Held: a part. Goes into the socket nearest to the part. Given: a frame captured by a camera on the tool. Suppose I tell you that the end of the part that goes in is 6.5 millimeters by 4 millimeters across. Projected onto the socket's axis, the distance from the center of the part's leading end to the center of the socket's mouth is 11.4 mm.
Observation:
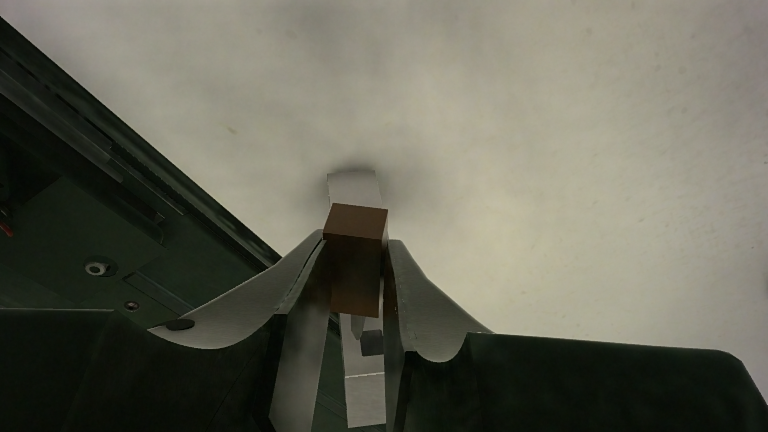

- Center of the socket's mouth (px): (371, 342)
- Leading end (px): (358, 336)
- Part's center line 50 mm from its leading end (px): (358, 231)
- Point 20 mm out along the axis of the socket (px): (372, 308)
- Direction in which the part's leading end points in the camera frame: [-0.03, 0.75, 0.66]
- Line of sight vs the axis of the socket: 34 degrees
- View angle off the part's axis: 35 degrees
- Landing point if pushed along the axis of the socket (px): (358, 354)
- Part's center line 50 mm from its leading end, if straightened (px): (355, 231)
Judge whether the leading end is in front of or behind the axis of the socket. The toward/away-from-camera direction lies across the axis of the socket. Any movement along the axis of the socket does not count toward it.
In front
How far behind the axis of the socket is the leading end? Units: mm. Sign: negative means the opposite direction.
-5.0
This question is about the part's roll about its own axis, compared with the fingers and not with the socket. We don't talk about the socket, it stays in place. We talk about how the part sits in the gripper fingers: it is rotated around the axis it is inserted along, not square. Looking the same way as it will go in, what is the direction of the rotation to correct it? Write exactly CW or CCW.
CCW
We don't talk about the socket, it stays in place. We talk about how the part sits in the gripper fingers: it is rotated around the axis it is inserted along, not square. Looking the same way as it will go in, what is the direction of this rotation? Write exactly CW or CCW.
CW
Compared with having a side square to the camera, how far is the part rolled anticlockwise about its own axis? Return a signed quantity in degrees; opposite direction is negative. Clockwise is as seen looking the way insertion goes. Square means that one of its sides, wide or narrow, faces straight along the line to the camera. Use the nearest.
-11
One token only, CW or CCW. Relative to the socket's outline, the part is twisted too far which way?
CW
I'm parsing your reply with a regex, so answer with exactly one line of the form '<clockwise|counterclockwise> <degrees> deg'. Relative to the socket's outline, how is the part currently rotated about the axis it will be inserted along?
clockwise 16 deg
